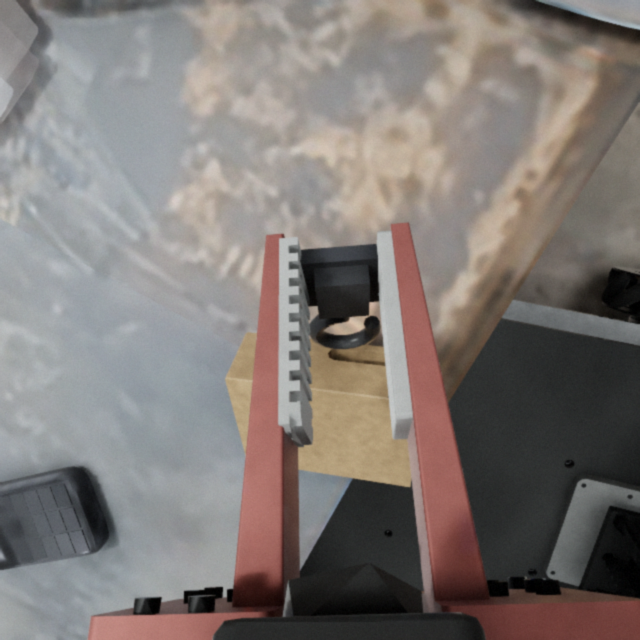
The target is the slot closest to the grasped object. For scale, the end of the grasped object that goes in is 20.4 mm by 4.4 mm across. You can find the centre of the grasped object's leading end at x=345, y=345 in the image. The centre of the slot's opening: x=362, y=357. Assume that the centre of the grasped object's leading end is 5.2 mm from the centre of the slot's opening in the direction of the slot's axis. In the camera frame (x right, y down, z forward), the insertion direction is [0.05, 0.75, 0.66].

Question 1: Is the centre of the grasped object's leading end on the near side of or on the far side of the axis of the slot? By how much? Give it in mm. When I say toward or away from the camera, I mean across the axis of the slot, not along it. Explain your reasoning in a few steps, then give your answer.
Leading end at x=345, y=345, slot at x=362, y=357
Gap along the axis ≈ 5.2 mm
Pushed straight in, it lands at x=345, y=357
Its miss has a component of 0.6 px to the near side
Scale that way ≈ 2.4 px/mm
Offset = 0.6 / 2.4 = 0.2 mm
Final answer: Near side, 0.2 mm
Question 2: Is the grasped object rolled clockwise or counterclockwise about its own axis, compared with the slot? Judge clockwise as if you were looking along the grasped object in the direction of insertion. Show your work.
Across its leading end, its midline runs from x=328, y=346 to x=361, y=344
Matched to the slot, that would run from x=328, y=343 to x=361, y=347
So it's rolled about 13° counterclockwise
Final answer: Counterclockwise
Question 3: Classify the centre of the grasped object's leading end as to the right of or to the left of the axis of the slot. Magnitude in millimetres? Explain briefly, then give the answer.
Leading end at x=345, y=345, slot at x=362, y=357
Gap along the axis ≈ 5.2 mm
Pushed straight in, it lands at x=345, y=357
Its miss has a component of 16.8 px left
Scale that way ≈ 3.32 px/mm
Offset = 16.8 / 3.32 = 5.1 mm
Final answer: Left, 5.1 mm
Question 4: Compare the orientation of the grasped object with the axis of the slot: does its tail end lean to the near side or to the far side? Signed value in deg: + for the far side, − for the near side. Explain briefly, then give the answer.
Leading end at x=345, y=345
30 mm back along its center line: x=342, y=290
If it were straight, that would be at x=343, y=261
The difference has a component of 23.2 px to the near side
At about 2.41 px/mm, that's 23.2 / 2.41 = 9.6 mm
Its tail end leans asin(9.6 / 30) = 19° that way, so its leading end points to the far side
Final answer: -19
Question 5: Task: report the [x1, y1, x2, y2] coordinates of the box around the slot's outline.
[328, 348, 397, 366]
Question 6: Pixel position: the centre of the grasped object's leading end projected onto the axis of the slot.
x=362, y=344
